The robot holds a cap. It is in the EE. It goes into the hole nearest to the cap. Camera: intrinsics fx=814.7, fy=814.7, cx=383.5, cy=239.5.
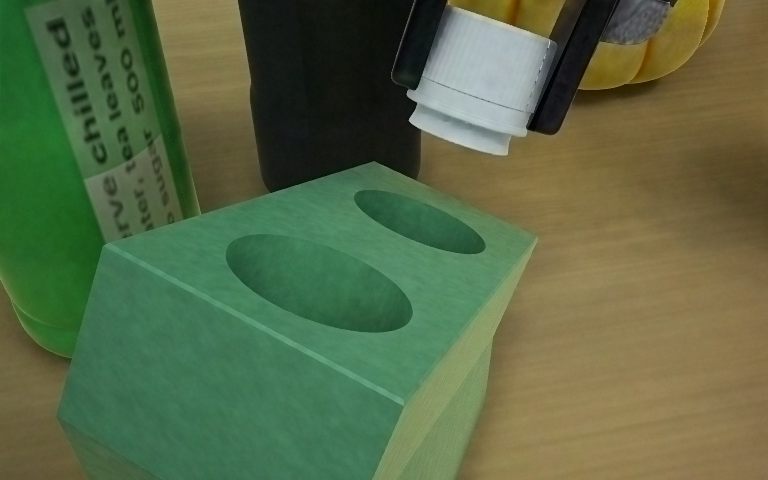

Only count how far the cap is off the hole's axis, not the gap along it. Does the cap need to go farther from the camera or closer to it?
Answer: Closer to the camera, by 11.7 mm.

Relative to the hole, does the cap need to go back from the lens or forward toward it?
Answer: Forward toward the lens, 11.7 mm.

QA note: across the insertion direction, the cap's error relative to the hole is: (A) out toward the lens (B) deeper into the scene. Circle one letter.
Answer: B

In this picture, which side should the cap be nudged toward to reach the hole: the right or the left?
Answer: It should be nudged toward the left.

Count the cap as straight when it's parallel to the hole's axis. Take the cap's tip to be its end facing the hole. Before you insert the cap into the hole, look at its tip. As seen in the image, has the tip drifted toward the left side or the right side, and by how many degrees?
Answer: The right side, 3 degrees

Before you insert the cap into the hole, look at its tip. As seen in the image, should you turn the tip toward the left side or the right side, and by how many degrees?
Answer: The left side, 3 degrees

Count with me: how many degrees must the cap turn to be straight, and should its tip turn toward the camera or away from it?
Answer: 3 degrees, away from the camera.

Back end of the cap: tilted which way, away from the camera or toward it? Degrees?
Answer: Away from the camera, 3°
